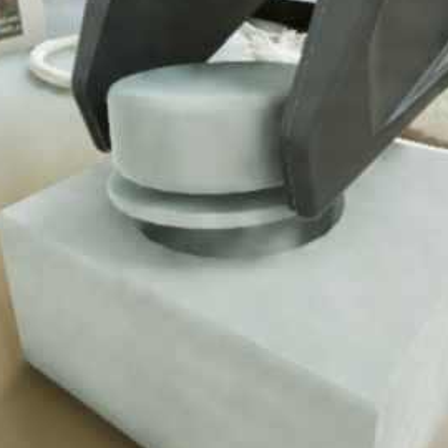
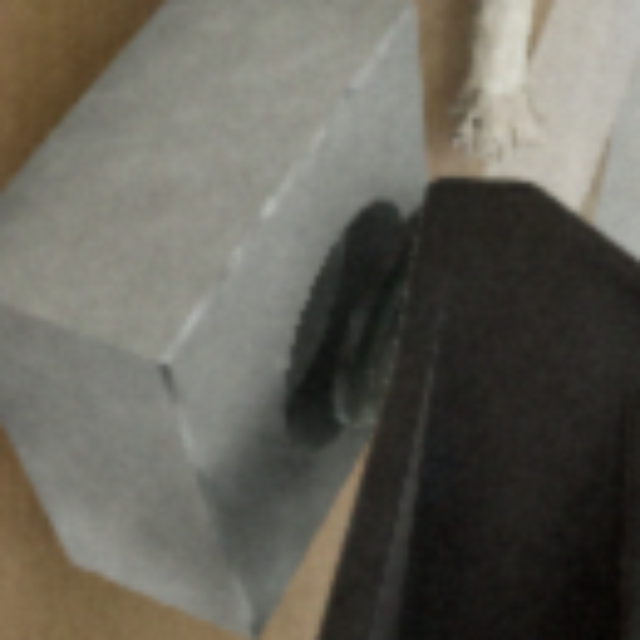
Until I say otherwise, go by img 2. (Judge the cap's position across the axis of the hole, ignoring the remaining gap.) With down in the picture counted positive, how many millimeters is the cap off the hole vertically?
-4.5 mm
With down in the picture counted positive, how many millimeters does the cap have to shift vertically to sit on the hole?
4.5 mm
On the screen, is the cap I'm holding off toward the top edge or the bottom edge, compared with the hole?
top
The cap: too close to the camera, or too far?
Too far
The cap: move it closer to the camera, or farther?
Closer
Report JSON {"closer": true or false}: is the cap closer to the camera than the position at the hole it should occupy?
{"closer": false}
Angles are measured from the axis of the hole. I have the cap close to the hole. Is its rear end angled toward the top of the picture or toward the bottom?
Bottom
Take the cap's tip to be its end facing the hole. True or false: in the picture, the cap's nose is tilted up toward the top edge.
True
